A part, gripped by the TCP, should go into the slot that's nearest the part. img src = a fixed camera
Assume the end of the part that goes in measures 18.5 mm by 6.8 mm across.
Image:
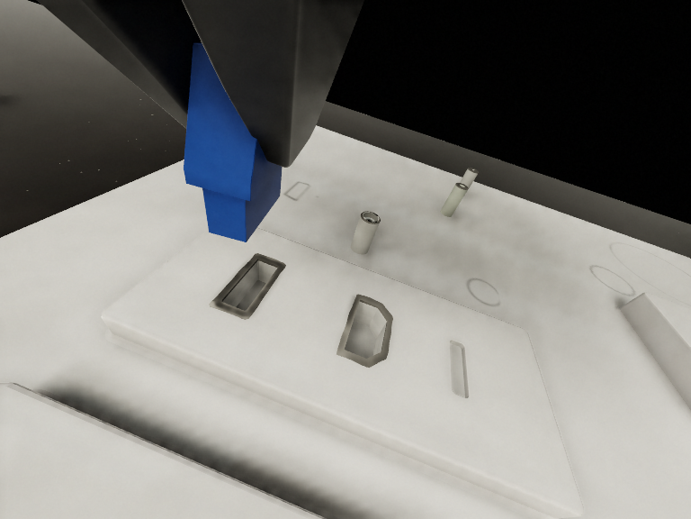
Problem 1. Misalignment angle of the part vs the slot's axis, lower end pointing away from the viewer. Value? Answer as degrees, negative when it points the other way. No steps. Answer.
-1

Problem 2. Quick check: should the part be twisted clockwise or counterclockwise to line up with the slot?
clockwise

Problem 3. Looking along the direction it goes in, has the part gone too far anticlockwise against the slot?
Yes

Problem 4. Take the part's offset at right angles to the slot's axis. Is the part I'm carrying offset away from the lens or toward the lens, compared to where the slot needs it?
It's offset toward the lens.

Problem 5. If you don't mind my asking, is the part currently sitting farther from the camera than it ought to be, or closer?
closer
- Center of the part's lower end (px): (249, 211)
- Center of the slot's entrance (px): (252, 282)
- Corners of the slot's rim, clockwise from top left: (257, 258), (279, 266), (245, 311), (220, 301)
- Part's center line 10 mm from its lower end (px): (248, 164)
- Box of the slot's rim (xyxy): [220, 258, 279, 311]
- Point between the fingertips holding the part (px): (249, 139)
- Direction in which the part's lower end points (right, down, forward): [-0.23, 0.72, 0.65]
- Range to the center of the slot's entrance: 8.3 cm
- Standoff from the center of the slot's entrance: 30 mm
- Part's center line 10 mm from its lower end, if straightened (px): (248, 164)
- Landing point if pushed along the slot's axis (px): (250, 300)
